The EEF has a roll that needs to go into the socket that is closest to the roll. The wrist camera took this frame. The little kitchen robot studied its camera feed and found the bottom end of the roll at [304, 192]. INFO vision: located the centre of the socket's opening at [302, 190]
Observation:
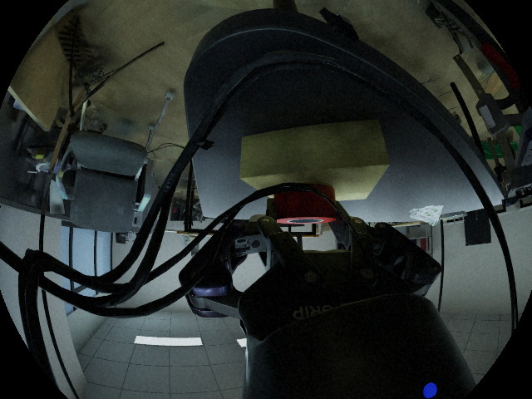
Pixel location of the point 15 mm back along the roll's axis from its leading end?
[304, 209]
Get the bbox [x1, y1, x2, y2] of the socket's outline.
[272, 180, 333, 196]
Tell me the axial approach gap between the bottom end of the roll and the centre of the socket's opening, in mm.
2.7
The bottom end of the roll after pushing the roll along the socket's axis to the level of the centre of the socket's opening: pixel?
[304, 189]
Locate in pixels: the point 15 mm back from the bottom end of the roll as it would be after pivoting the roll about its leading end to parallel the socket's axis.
[305, 209]
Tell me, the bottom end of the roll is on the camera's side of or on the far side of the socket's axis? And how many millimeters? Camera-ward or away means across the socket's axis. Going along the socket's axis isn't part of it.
Hard to tell from this view: somewhere between 9.0 mm to the camera's side and 6.0 mm to the far side. I'd look again from closer, or from another side.
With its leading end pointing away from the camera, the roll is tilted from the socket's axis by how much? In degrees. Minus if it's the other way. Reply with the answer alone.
1
